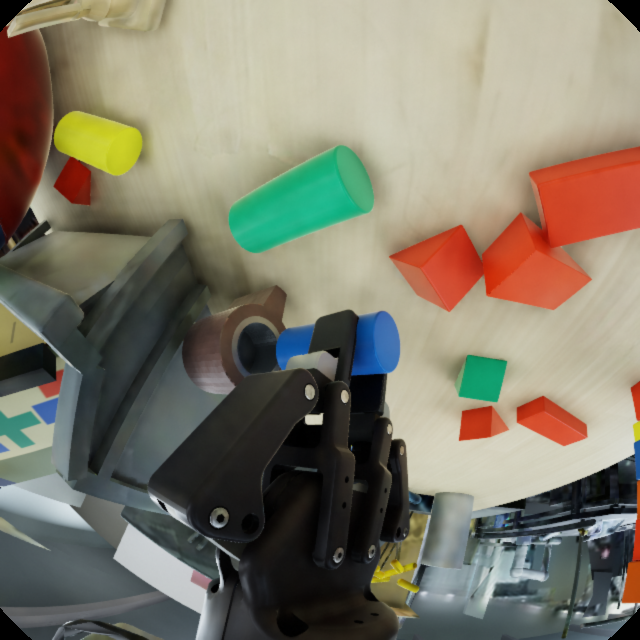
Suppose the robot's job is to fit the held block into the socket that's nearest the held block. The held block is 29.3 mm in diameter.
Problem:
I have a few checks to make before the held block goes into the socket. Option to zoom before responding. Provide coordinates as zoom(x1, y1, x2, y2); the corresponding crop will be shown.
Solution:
zoom(190, 220, 460, 490)
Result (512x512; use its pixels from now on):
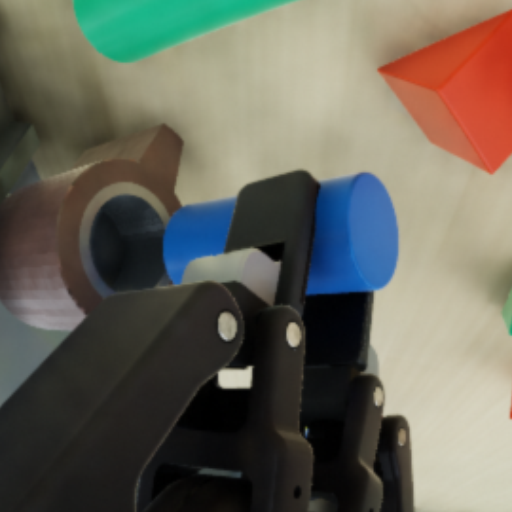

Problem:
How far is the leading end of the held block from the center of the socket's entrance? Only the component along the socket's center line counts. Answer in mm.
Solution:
12.7 mm

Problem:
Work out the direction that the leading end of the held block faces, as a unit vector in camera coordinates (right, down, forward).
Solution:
[-0.78, 0.15, 0.61]

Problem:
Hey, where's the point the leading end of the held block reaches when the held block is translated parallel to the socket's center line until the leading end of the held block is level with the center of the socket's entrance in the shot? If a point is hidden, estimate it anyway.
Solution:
(168, 254)

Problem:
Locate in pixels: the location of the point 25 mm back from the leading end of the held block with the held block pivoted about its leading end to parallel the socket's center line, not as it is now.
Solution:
(261, 243)

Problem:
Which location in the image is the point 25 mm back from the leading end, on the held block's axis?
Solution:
(261, 244)

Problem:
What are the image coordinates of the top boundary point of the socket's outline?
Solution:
(125, 194)

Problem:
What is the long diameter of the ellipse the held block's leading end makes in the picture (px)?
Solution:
95 px

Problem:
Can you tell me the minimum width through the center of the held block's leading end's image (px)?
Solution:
66 px

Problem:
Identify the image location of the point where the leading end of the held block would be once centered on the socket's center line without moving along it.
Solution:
(159, 241)

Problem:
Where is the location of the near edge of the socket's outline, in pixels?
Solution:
(90, 249)

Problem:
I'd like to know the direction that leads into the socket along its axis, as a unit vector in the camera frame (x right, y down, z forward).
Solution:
[-0.78, 0.15, 0.61]

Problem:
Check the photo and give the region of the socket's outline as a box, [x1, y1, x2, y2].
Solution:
[89, 194, 168, 296]

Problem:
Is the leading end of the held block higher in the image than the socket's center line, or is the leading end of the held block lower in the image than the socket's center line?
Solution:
Lower

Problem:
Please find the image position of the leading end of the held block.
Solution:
(196, 251)

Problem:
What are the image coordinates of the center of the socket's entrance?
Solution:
(131, 245)

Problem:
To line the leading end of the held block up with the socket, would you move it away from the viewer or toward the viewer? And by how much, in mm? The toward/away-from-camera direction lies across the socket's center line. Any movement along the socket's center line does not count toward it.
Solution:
Toward, 15.0 mm

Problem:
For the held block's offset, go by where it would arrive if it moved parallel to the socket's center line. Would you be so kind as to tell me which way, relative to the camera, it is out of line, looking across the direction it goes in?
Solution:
Away from the camera
